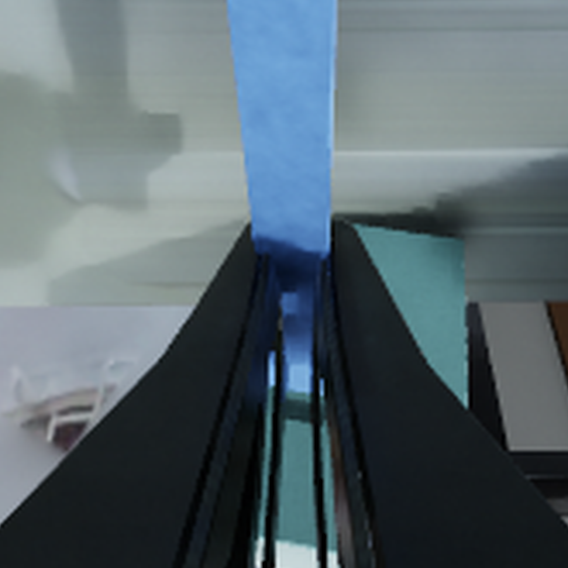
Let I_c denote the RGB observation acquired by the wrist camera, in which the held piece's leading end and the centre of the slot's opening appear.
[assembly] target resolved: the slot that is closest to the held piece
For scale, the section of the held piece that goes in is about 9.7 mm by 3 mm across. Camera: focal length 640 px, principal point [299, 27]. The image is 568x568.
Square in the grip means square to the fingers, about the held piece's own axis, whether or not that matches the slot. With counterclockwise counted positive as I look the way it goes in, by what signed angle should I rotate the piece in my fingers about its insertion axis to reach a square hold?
9°
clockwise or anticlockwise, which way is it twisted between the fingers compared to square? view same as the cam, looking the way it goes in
clockwise
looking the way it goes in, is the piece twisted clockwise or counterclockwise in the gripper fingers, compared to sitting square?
clockwise
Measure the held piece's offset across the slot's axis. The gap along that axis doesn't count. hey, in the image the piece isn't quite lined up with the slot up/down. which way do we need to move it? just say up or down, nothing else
up
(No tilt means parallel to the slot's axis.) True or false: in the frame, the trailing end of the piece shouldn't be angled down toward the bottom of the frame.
False
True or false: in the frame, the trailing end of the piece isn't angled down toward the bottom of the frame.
True
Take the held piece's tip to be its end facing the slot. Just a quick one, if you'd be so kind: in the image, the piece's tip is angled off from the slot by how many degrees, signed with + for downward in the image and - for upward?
+7°
